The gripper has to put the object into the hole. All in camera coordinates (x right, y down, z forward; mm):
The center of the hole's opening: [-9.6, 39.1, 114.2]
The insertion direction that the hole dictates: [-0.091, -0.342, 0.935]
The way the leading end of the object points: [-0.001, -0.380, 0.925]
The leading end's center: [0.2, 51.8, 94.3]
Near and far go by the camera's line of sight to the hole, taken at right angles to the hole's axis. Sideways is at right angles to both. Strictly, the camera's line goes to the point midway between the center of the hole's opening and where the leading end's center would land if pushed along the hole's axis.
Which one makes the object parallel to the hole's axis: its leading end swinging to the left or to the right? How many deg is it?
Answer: Left, 5.2 degrees
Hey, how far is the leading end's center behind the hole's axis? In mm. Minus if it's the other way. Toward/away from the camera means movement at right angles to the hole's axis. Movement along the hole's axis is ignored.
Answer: 5.4
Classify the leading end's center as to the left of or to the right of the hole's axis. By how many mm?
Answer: Right, 7.4 mm
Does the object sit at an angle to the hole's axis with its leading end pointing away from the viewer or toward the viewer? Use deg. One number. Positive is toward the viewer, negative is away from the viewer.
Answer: 2.1
